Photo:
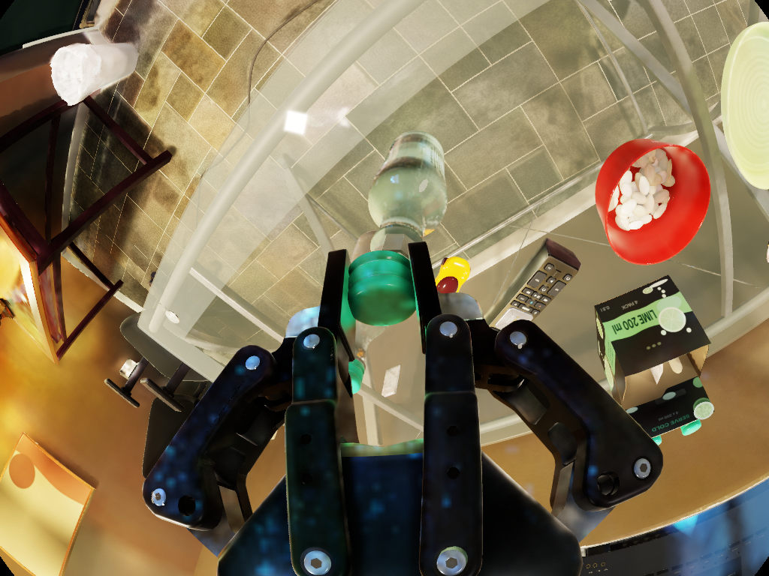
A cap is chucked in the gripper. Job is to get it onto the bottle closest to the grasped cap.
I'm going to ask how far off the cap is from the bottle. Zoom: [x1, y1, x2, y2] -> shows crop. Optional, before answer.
[320, 170, 470, 320]
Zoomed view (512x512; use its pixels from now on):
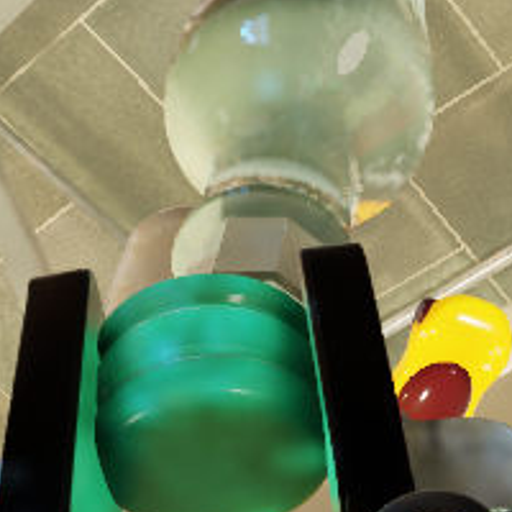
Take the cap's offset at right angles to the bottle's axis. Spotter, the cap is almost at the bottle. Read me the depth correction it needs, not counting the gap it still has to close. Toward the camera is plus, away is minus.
-8.4 mm
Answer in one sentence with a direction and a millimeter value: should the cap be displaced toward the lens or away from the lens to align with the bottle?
It should be displaced 8.4 mm away from the lens.
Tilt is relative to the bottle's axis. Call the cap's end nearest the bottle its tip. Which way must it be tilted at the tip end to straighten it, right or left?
right
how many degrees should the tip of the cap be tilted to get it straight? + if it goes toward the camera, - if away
-6.9°
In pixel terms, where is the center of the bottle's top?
[251, 333]
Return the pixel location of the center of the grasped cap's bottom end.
[208, 353]
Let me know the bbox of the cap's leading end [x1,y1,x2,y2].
[93, 270, 321, 425]
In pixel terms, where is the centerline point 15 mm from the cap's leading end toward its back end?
[212, 459]
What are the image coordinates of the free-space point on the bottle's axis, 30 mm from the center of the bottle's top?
[217, 499]
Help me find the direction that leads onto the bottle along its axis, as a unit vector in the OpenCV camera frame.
[0.15, -0.65, 0.74]
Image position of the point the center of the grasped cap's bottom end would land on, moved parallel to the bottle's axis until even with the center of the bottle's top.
[228, 273]
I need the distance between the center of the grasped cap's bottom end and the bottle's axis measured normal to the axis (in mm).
9.6 mm
